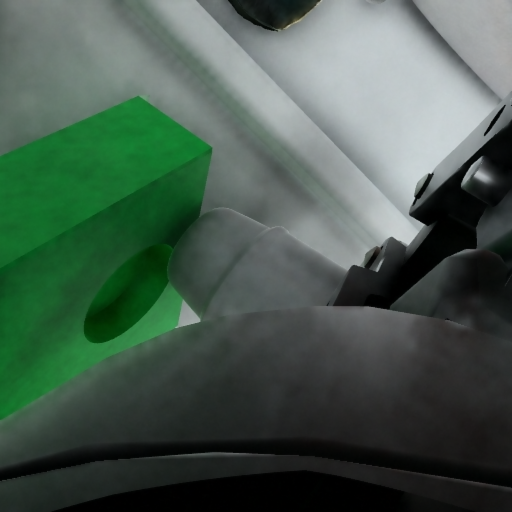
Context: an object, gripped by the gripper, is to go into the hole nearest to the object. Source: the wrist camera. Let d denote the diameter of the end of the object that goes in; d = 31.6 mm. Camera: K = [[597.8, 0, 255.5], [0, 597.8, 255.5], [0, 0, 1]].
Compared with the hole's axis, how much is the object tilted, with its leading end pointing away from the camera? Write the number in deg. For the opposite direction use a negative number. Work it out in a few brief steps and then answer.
If it were straight, the object would be seen about 67° from end-on
It's seen about 72° from end-on
Its tail end leans 72 - 67 = 5° farther from the camera, so its leading end points closer to the camera
So: -5
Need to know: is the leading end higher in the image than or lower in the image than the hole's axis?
Higher
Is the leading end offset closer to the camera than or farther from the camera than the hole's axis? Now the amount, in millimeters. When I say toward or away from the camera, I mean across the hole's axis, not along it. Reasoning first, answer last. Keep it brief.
Leading end at [192, 240], hole at [132, 294]
Gap along the axis ≈ 2.6 mm
Pushed straight in, it lands at [185, 235]
Its miss has a component of 3.8 px farther from the camera
Scale that way ≈ 1.38 px/mm
Offset = 3.8 / 1.38 = 2.8 mm
So: Farther, 2.8 mm
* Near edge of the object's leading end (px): [182, 228]
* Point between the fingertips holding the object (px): [348, 352]
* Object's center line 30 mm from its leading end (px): [269, 299]
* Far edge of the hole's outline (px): [152, 306]
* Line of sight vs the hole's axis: 66 deg
